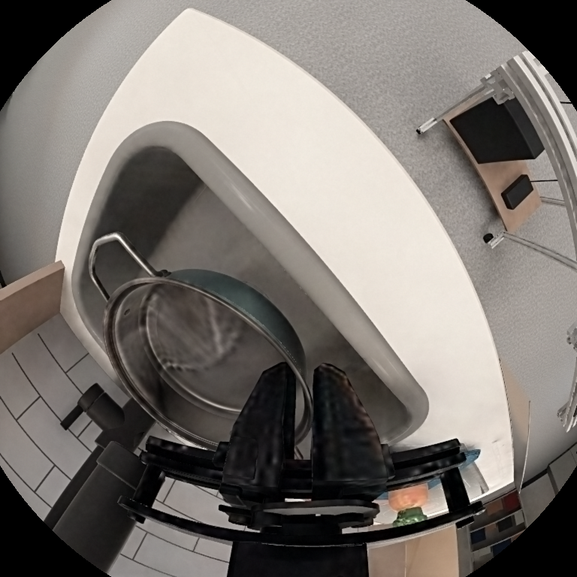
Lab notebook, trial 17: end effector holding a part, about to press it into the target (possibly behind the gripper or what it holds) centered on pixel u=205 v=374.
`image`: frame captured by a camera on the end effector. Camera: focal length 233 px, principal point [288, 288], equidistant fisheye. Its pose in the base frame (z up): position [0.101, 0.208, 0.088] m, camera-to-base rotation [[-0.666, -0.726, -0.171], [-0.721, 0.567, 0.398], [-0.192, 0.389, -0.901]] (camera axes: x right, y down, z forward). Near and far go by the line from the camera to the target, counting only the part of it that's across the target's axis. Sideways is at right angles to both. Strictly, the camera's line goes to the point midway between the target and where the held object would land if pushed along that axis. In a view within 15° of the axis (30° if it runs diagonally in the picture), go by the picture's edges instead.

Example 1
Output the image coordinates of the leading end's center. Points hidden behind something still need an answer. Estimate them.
[217, 353]
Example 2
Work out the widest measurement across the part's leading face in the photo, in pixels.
168
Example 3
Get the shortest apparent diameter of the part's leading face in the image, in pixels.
118
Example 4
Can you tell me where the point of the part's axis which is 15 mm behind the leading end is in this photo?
[203, 372]
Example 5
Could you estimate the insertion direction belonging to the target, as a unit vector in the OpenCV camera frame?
[0.19, -0.39, 0.90]
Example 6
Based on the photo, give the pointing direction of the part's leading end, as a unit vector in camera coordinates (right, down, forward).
[0.18, -0.38, 0.91]
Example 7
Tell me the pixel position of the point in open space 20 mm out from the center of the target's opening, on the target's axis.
[188, 398]
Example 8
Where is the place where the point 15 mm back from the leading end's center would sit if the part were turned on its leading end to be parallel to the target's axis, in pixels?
[203, 372]
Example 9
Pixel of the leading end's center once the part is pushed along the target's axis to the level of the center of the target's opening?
[220, 347]
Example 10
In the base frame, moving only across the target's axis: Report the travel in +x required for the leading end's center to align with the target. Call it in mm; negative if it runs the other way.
-7
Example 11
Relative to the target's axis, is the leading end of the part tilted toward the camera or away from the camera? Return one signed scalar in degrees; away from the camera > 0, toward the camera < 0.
+0.9
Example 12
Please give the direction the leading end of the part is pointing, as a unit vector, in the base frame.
[0.00, 0.02, -1.00]
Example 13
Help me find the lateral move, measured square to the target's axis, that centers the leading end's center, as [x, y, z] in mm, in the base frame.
[-7.0, 26.5, 0.0]
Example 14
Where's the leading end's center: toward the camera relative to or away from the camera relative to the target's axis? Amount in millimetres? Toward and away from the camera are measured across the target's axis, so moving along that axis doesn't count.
27 mm toward
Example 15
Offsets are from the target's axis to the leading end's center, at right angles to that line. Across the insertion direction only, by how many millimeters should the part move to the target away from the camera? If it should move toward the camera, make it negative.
+27 mm
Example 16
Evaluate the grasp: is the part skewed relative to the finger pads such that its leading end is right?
Yes
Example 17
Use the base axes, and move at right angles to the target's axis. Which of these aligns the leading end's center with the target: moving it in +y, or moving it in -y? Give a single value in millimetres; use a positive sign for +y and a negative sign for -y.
+27
